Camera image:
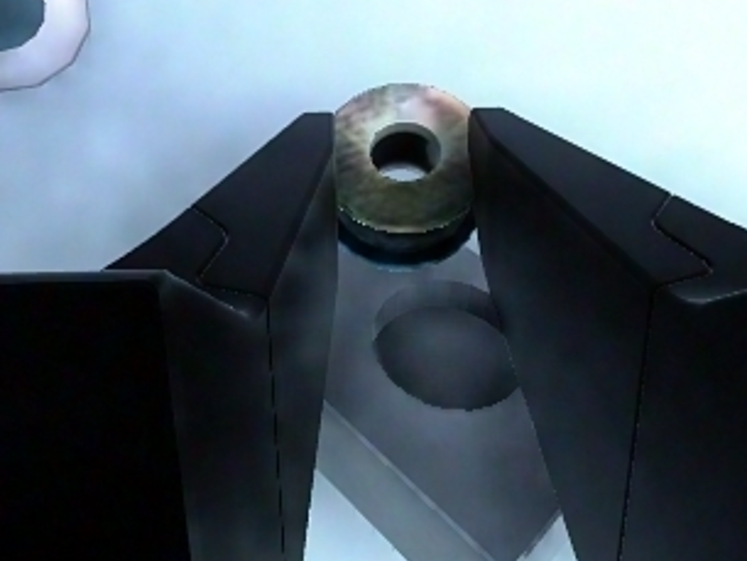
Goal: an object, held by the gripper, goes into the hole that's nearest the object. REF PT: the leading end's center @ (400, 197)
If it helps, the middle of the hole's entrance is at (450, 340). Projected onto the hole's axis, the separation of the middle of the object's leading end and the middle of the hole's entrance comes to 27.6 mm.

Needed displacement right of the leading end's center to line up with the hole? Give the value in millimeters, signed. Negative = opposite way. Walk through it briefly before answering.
Leading end at (400, 197), hole at (450, 340)
Gap along the axis ≈ 27.6 mm
Pushed straight in, it lands at (385, 326)
Its miss has a component of 67.0 px left
Scale that way ≈ 6.48 px/mm
Offset = 67.0 / 6.48 = 10.3 mm
=> 10.3
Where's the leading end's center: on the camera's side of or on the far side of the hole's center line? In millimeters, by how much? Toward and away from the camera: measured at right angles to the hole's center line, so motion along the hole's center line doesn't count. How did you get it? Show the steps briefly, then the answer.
Leading end at (400, 197), hole at (450, 340)
Gap along the axis ≈ 27.6 mm
Pushed straight in, it lands at (385, 326)
Its miss has a component of 0.3 px away from the camera
Scale that way ≈ 5.2 px/mm
Offset = 0.3 / 5.2 = 0.1 mm
=> 0.1 mm to the far side
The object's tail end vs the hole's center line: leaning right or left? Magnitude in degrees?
3° left
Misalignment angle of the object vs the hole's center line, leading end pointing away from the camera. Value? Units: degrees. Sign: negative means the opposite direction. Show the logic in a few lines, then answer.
If it were straight, the object would be seen about 47° from end-on
It's seen about 30° from end-on
Its tail end leans 47 - 30 = 17° towards the camera, so its leading end points away from the camera
=> 17
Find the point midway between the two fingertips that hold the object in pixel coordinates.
(393, 149)
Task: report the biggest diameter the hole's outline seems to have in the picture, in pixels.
162
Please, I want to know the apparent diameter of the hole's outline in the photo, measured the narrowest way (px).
127
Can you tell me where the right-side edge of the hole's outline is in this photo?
(530, 356)
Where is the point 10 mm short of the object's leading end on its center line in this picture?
(399, 158)
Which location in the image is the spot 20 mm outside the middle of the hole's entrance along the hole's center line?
(467, 249)
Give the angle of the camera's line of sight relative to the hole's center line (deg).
39
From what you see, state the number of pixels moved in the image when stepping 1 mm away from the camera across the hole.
5.3
